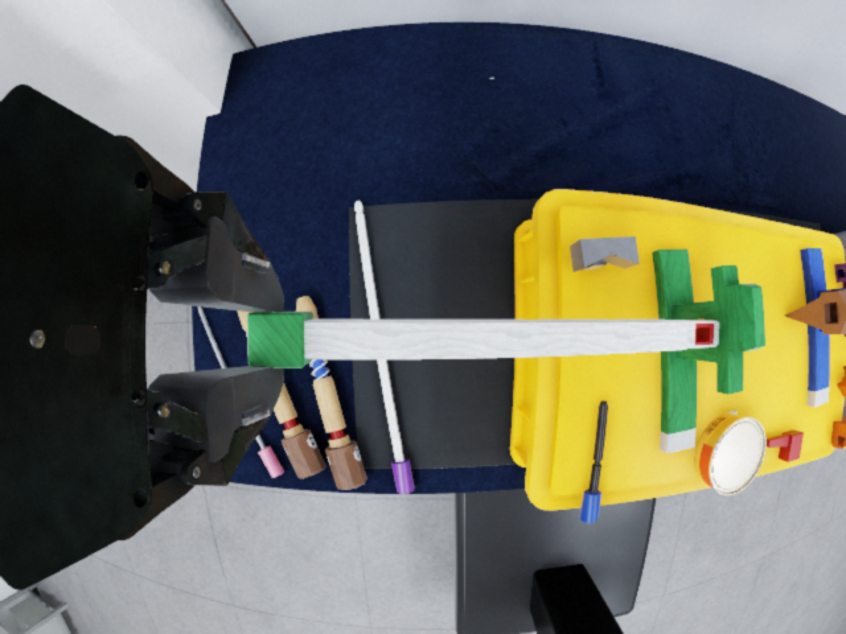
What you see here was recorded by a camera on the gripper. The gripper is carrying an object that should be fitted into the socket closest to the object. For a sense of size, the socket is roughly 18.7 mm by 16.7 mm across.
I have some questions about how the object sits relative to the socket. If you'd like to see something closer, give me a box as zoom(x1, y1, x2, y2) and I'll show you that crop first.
zoom(556, 190, 846, 480)
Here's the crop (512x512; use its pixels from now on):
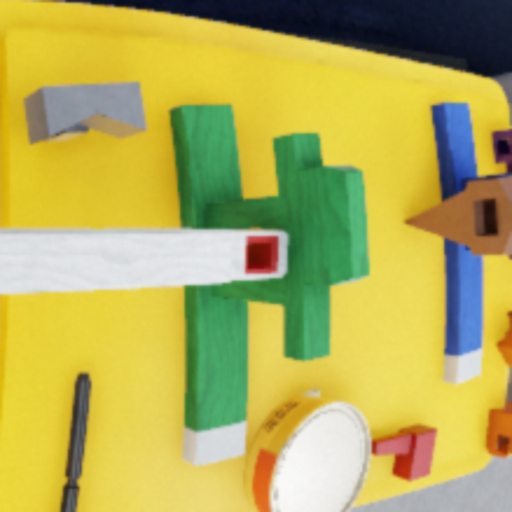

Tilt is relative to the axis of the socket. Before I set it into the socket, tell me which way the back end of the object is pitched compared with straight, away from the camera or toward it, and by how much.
Toward the camera by 10°

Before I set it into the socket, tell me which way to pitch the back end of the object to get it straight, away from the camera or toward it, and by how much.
Away from the camera by 10°

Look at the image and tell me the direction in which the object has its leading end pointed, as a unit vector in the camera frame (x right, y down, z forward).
[0.99, 0.00, 0.12]

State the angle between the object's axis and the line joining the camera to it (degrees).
41 degrees

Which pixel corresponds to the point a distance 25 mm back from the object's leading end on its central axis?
(236,253)

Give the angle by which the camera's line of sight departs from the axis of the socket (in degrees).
33 degrees

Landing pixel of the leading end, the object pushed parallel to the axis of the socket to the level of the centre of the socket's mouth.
(488,217)

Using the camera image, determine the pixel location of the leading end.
(276,252)

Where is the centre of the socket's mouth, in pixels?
(485,217)

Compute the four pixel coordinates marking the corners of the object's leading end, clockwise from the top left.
(264,231), (289,233), (287,274), (263,271)

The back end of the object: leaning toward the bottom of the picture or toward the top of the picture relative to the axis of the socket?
Up

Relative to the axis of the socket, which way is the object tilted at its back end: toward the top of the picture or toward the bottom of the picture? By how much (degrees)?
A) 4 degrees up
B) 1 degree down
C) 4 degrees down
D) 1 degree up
A

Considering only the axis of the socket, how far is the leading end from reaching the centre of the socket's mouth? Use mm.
Can't tell exactly at this size: probably 153 to 197 mm. A closer look would settle it.
